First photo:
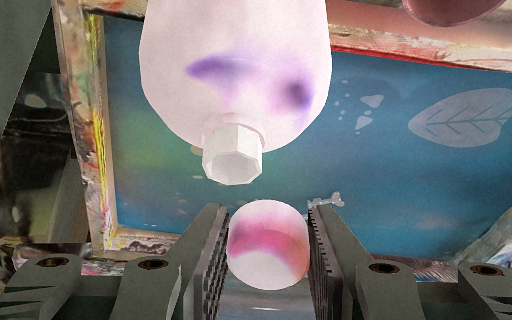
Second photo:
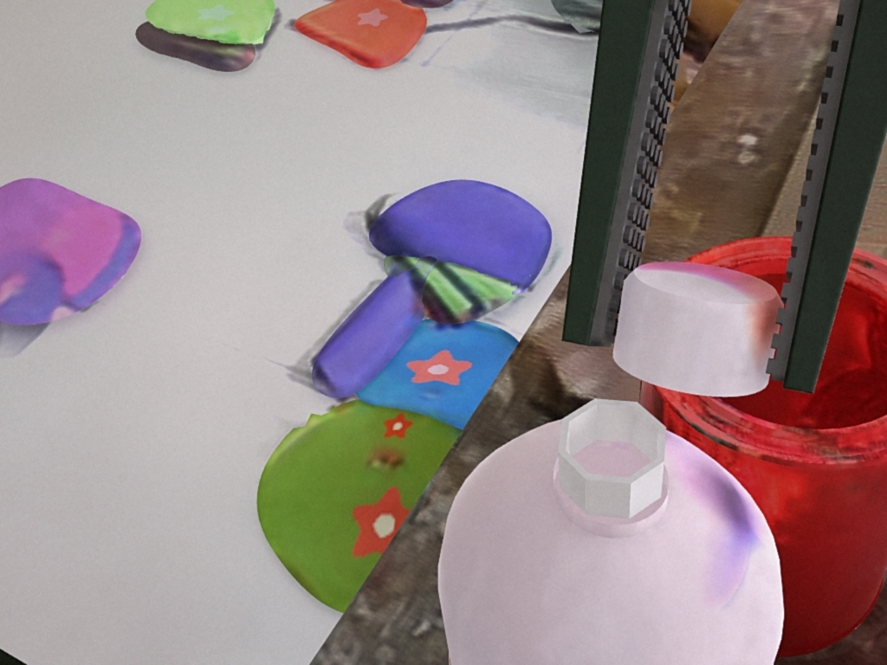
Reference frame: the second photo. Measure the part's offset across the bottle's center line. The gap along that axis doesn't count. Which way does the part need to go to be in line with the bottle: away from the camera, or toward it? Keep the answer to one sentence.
It needs to go away from the camera.
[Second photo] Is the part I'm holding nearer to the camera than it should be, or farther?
It's nearer than it should be.
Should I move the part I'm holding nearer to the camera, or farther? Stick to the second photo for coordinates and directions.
I should move it farther.
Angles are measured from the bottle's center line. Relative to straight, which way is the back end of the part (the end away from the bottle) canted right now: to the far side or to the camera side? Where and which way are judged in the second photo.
Far side
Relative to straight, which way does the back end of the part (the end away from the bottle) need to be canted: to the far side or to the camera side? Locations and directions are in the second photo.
Camera side
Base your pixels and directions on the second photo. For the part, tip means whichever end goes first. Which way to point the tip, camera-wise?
Away from the camera.
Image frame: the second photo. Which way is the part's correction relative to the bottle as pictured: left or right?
Left
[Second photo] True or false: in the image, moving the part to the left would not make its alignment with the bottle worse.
True
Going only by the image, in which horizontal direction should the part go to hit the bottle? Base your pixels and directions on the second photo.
Leftward
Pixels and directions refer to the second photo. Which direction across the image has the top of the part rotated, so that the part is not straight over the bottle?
Right
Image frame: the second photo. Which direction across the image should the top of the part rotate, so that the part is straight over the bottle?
Left
